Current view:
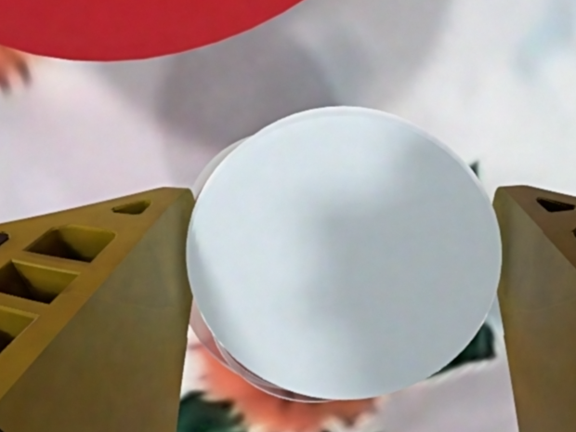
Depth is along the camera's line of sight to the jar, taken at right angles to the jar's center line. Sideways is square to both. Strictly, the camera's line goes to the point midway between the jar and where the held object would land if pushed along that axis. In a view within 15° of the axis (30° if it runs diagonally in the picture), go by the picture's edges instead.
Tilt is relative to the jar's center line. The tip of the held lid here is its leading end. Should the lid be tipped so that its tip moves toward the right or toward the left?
Its tip should move toward the left.
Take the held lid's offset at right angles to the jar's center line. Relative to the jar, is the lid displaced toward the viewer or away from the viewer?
Toward the viewer
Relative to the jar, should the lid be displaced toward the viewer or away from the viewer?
Away from the viewer
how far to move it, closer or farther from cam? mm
farther, 13 mm
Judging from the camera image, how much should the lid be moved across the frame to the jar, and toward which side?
9 mm toward the left
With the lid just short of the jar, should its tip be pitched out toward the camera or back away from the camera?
Out toward the camera
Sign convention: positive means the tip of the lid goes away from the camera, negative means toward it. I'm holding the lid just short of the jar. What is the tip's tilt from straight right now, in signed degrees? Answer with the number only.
9
